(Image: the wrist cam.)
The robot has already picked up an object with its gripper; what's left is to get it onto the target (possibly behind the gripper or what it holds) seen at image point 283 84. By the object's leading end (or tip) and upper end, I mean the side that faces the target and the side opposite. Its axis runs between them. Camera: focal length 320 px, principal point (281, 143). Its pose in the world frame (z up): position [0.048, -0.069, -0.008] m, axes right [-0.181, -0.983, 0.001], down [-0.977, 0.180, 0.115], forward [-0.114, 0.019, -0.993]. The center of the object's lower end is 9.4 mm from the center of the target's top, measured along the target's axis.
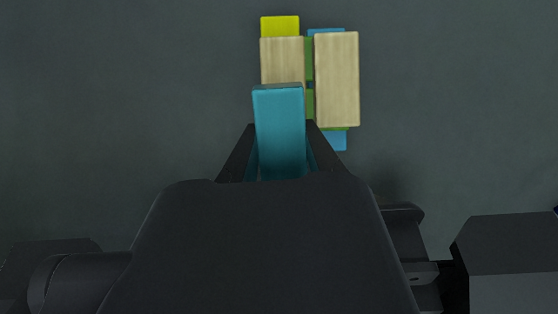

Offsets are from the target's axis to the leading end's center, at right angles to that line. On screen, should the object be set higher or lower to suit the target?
higher
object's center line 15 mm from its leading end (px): (281, 140)
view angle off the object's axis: 19 deg
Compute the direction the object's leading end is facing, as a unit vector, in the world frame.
[0.24, -0.06, -0.97]
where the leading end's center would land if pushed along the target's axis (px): (281, 130)
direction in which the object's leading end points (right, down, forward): [0.01, -0.36, 0.93]
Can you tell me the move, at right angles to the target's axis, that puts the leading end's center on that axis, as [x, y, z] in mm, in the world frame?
[26.4, -6.0, 0.0]
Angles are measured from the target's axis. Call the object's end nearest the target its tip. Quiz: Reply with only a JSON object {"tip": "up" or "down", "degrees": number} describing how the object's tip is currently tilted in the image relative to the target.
{"tip": "up", "degrees": 14}
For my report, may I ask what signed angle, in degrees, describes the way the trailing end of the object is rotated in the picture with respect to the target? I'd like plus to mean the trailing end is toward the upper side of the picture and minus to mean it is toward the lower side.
-14°
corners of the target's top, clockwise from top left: (258, 36), (304, 34), (307, 130), (263, 132)
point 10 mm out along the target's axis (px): (283, 83)
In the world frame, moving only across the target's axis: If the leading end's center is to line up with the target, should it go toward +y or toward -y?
-y
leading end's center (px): (281, 131)
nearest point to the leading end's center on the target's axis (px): (283, 83)
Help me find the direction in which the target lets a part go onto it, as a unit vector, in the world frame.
[0.00, 0.00, -1.00]
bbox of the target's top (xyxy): [258, 34, 307, 132]
